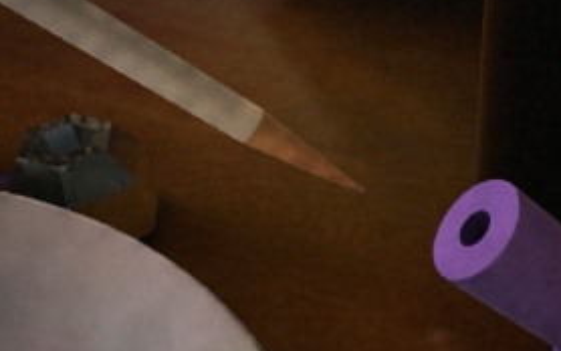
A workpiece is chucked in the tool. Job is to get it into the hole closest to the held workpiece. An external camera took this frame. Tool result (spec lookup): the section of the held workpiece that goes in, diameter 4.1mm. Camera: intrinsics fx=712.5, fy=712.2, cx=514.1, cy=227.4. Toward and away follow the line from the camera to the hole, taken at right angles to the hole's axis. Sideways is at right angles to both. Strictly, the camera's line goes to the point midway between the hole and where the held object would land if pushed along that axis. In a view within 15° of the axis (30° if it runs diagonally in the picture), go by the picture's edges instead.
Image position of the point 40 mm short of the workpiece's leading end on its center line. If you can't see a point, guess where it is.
(122, 47)
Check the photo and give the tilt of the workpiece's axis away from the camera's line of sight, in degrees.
66 degrees
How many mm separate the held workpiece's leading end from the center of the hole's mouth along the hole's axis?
19.6 mm
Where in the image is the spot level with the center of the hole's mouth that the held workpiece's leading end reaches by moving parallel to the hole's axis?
(446, 248)
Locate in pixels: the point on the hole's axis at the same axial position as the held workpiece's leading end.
(394, 170)
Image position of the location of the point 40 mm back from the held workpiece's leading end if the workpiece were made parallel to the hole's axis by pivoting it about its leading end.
(131, 37)
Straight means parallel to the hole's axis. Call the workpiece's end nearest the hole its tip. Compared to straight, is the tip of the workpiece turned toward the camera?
Yes
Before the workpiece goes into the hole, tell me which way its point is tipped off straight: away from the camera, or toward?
Toward
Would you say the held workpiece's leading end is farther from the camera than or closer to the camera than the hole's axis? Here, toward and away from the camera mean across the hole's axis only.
farther
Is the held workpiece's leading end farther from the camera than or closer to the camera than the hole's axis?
farther
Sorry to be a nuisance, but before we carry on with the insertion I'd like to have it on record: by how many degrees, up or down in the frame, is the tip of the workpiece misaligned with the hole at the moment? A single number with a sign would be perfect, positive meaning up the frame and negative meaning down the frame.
+3°
